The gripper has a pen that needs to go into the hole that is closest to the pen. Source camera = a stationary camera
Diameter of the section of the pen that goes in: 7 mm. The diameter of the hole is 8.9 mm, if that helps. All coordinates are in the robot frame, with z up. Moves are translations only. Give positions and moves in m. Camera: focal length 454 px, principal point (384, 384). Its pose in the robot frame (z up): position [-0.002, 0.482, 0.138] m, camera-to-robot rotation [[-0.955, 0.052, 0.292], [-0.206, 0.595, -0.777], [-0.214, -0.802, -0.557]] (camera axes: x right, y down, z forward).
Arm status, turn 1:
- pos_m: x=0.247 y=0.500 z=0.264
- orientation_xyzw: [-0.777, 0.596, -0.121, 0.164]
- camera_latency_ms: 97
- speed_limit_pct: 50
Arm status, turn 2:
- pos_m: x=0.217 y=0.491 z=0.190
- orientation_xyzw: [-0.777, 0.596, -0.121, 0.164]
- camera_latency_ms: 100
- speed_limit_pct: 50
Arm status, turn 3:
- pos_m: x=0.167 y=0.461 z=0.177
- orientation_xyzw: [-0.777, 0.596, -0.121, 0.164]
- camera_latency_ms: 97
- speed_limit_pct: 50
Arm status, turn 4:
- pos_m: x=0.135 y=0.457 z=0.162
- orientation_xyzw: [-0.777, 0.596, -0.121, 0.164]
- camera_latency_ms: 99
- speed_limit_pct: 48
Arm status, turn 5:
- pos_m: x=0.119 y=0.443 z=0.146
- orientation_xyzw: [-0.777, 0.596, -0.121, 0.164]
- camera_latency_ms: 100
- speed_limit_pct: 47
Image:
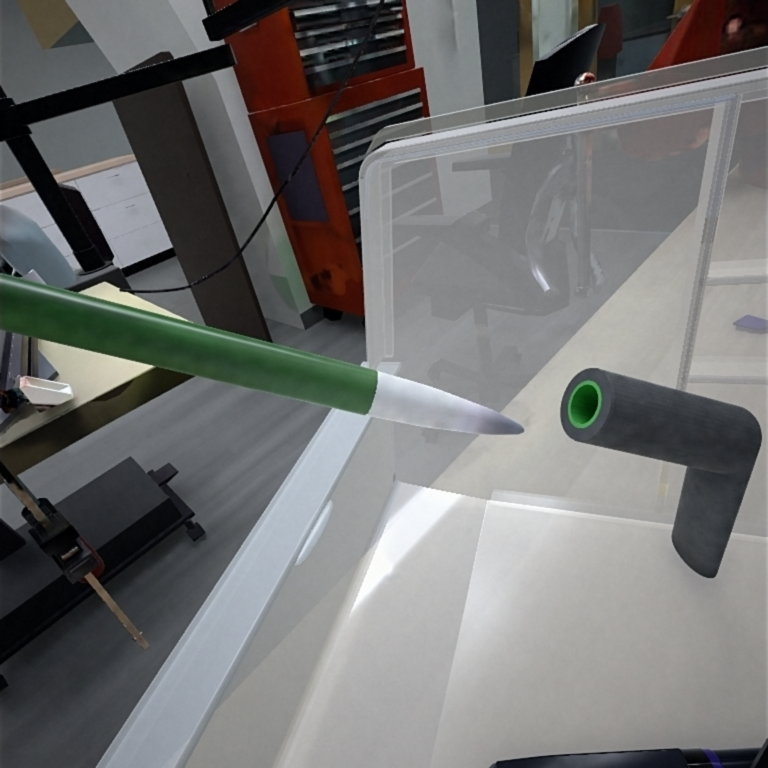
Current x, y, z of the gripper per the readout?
x=0.119 y=0.443 z=0.146
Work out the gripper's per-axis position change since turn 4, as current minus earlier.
x=-0.016 y=-0.014 z=-0.016
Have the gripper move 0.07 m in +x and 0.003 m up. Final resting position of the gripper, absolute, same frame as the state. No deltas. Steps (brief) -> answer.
Now at x=0.119 y=0.443 z=0.146
Move by x=0.070 y=0.000 z=0.003
x: 0.119 + 0.070 = 0.189
y: 0.443 + 0.000 = 0.443
z: 0.146 + 0.003 = 0.149
Answer: x=0.189 y=0.443 z=0.149
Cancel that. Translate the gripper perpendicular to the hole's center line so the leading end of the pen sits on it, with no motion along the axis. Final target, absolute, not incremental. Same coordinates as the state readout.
x=0.120 y=0.433 z=0.149
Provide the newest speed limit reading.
47%
